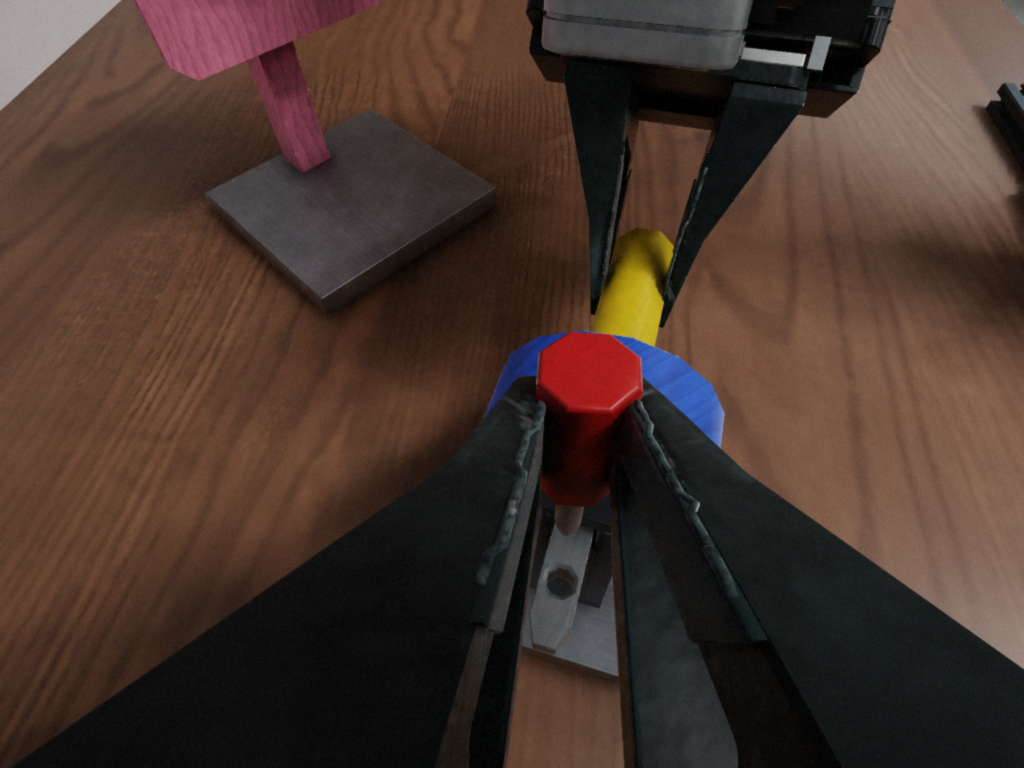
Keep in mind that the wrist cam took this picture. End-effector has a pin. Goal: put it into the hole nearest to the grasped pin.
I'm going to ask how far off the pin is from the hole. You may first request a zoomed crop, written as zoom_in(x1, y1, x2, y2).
zoom_in(450, 460, 650, 660)
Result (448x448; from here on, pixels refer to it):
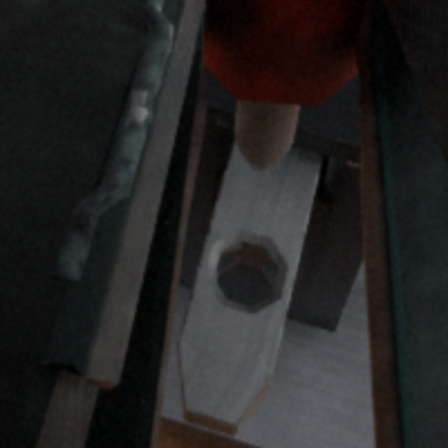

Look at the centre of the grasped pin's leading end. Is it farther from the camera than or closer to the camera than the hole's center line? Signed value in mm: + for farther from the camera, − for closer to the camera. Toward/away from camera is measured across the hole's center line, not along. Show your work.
Lower end at (260, 160), hole at (246, 270)
Gap along the axis ≈ 28.3 mm
Pushed straight in, it lands at (248, 246)
Its miss has a component of 24.1 px farther from the camera
Scale that way ≈ 8.69 px/mm
Offset = 24.1 / 8.69 = 2.8 mm
Final answer: 2.8

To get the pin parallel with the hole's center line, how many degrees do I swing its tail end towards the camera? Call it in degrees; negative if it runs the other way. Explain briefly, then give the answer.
If it were straight, the pin would be seen about 20° from end-on
It's seen about 24° from end-on
Its tail end leans 24 - 20 = 4° farther from the camera, so its lower end points closer to the camera
Final answer: 4
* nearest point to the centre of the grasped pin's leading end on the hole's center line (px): (258, 187)
